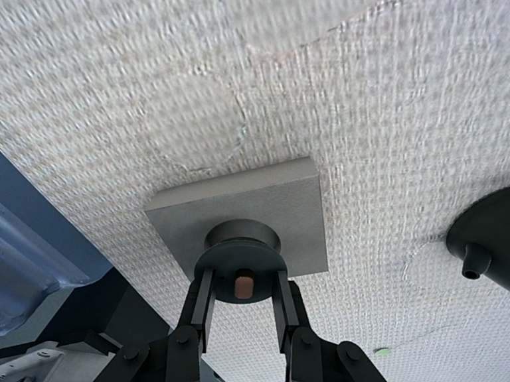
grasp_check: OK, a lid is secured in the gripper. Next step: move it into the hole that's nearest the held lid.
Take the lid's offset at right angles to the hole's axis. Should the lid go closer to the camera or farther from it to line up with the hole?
Farther
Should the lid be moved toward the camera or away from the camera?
away from the camera
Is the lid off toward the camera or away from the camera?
toward the camera
